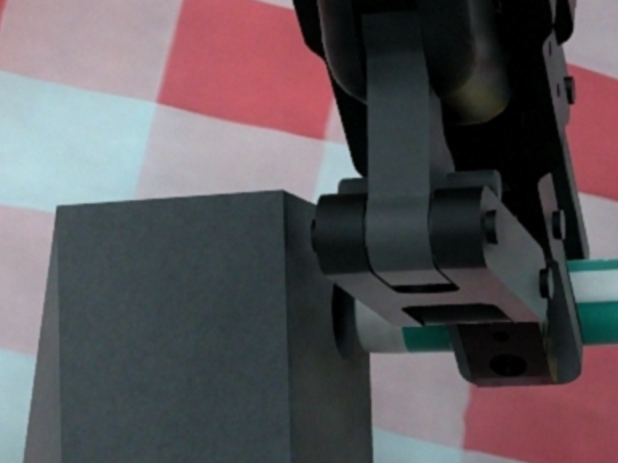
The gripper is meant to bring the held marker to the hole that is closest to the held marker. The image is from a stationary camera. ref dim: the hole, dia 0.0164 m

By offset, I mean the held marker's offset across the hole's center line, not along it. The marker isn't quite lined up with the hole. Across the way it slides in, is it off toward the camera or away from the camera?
away
